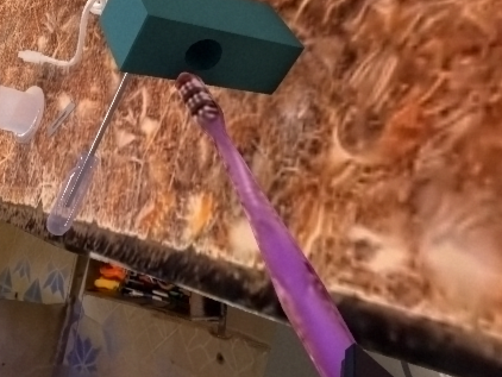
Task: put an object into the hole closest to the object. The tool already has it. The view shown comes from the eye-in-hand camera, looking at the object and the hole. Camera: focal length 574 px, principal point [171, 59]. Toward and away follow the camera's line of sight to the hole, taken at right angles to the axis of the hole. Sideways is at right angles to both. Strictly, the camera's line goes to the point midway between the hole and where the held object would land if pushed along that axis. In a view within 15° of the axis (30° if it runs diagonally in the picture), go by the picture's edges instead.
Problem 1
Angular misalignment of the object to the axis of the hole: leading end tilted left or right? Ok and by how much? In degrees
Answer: 1 degree left

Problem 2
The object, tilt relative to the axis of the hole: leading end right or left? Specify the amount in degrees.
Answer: 1 degree left

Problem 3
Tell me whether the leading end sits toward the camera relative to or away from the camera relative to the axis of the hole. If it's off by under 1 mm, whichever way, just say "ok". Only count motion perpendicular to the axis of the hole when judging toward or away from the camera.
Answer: away

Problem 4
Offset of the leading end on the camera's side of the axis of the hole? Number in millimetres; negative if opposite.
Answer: -1.5

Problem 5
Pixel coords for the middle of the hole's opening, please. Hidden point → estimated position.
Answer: [203, 55]

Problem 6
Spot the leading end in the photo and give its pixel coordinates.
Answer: [185, 77]

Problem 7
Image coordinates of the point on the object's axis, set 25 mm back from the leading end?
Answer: [206, 114]

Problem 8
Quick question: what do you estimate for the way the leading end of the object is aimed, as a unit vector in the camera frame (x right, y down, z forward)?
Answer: [-0.33, -0.61, 0.72]

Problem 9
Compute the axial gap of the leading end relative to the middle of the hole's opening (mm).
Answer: 4.8
